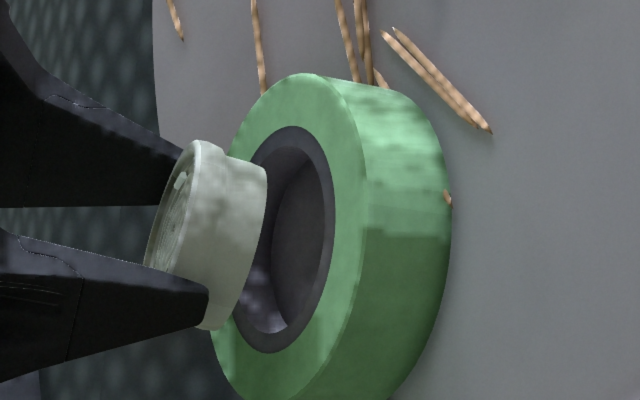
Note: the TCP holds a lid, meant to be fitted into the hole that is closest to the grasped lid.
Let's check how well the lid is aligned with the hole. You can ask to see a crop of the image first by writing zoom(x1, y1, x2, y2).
zoom(40, 30, 410, 400)
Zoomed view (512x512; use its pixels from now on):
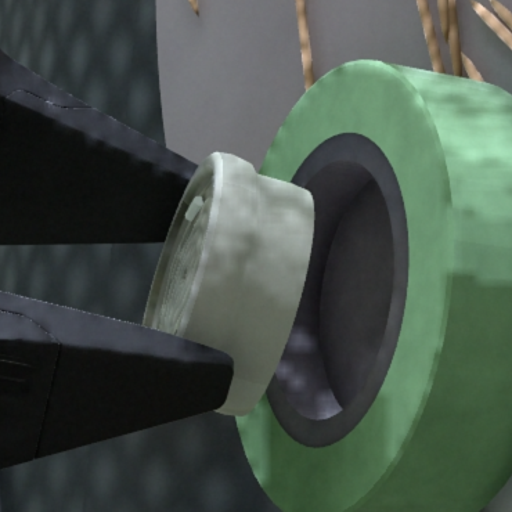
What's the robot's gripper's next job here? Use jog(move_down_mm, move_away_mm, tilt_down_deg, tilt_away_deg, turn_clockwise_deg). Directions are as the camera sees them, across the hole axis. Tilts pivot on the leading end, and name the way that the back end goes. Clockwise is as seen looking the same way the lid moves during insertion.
jog(-4.1, -3.4, 9, -14, 0)
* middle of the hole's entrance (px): (327, 289)
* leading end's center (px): (272, 302)
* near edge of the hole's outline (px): (391, 296)
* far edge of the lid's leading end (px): (247, 303)
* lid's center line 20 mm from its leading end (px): (175, 274)
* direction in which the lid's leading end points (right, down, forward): [0.92, 0.28, 0.25]
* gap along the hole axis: 10.2 mm
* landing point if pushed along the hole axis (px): (317, 308)
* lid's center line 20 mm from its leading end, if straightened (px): (179, 290)
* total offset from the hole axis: 5.3 mm
